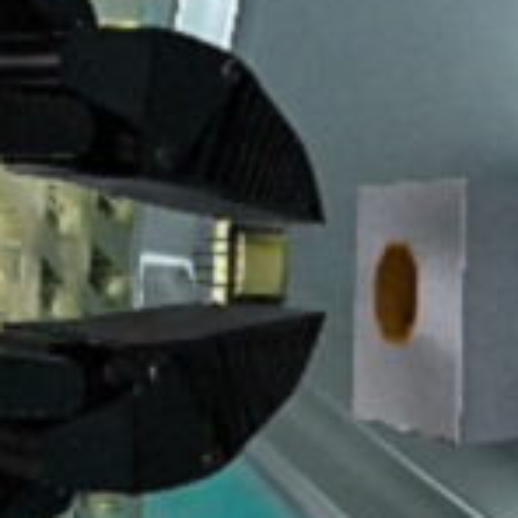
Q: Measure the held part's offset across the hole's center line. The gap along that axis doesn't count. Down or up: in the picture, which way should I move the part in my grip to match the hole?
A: down
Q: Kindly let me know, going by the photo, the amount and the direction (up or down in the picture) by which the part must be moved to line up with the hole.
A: Down, 5 mm
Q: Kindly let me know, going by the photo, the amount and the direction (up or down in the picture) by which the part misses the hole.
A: Up, 5 mm
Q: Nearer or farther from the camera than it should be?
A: farther
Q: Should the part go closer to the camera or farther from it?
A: Closer
